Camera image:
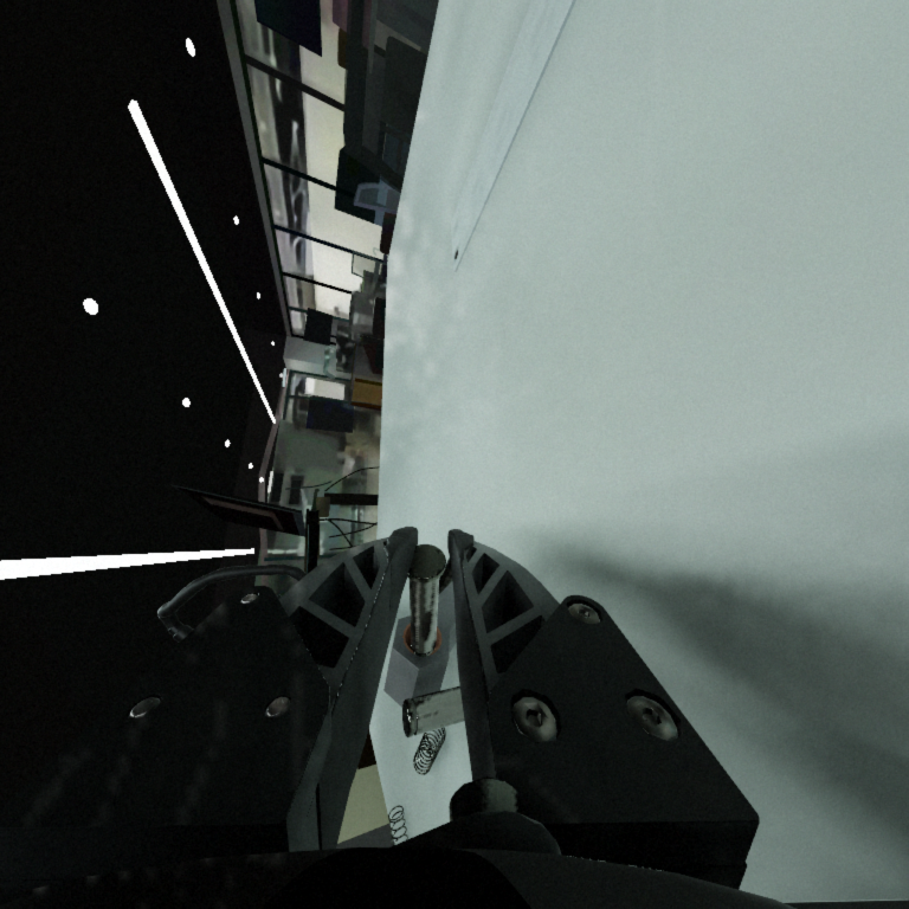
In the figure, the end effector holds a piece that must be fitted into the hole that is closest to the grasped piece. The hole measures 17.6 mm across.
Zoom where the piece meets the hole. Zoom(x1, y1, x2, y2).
zoom(340, 570, 490, 720)
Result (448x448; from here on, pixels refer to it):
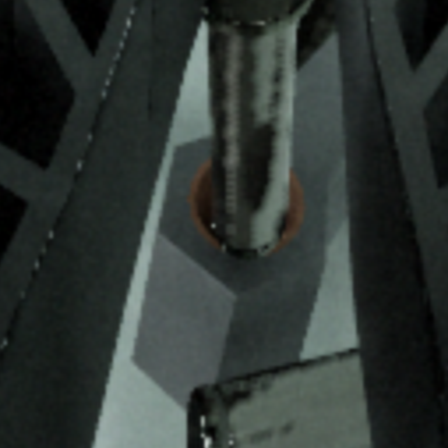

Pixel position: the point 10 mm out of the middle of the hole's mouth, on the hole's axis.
(257, 154)

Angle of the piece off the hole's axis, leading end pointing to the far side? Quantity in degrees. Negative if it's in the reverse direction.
12

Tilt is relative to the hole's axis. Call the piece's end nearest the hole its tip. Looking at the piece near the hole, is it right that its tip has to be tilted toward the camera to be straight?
Yes

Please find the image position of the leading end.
(249, 220)

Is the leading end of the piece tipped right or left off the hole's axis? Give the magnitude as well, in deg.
Right, 7°

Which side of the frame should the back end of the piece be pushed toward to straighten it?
Right

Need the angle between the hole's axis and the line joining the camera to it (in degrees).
39°

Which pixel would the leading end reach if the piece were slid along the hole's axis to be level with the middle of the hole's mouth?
(245, 238)

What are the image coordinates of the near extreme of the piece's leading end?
(241, 261)

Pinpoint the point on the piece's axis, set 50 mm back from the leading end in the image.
(252, 12)

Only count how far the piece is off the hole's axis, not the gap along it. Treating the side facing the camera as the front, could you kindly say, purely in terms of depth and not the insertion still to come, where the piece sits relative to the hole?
In front of it

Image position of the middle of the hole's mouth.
(247, 199)

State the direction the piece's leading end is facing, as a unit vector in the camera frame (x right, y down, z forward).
[-0.06, 0.87, 0.49]

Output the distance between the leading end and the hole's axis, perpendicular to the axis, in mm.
6.9 mm

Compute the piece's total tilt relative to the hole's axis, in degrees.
14°
